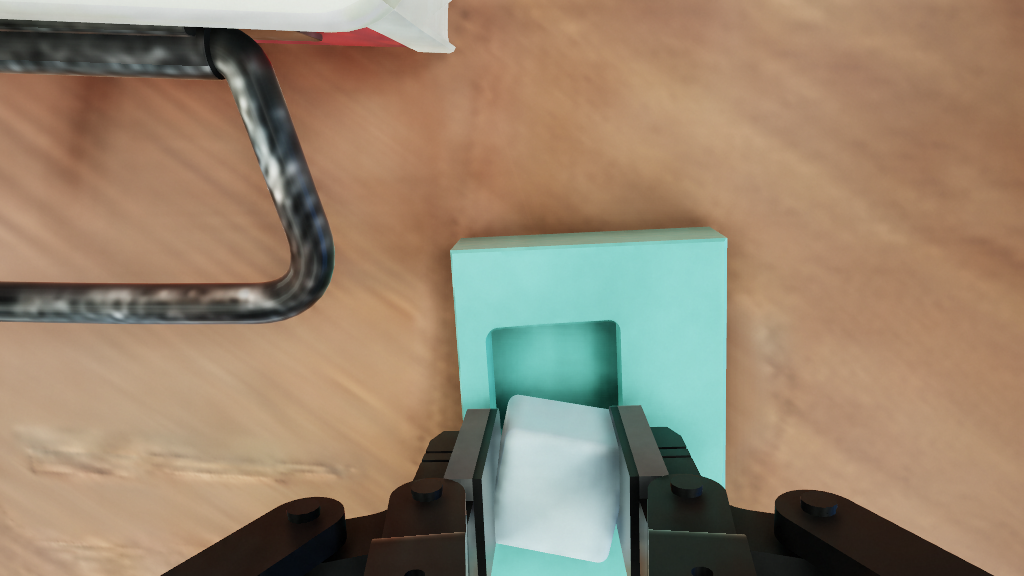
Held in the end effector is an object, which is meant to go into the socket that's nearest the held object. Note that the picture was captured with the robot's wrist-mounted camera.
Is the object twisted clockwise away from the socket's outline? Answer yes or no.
Yes
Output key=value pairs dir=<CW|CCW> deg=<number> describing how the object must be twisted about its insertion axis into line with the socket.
dir=CCW deg=14.5
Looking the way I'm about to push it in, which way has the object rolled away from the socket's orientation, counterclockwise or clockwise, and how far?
Clockwise, 14.5°.
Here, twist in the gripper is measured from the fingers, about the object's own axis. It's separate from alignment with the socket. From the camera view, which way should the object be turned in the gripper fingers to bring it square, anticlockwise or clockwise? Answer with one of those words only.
anticlockwise
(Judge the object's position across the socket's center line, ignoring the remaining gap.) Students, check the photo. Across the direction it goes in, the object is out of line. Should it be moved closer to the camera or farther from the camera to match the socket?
Closer
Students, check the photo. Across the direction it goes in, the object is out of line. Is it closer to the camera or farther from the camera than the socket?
Farther
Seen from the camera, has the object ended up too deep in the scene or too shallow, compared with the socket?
Too deep
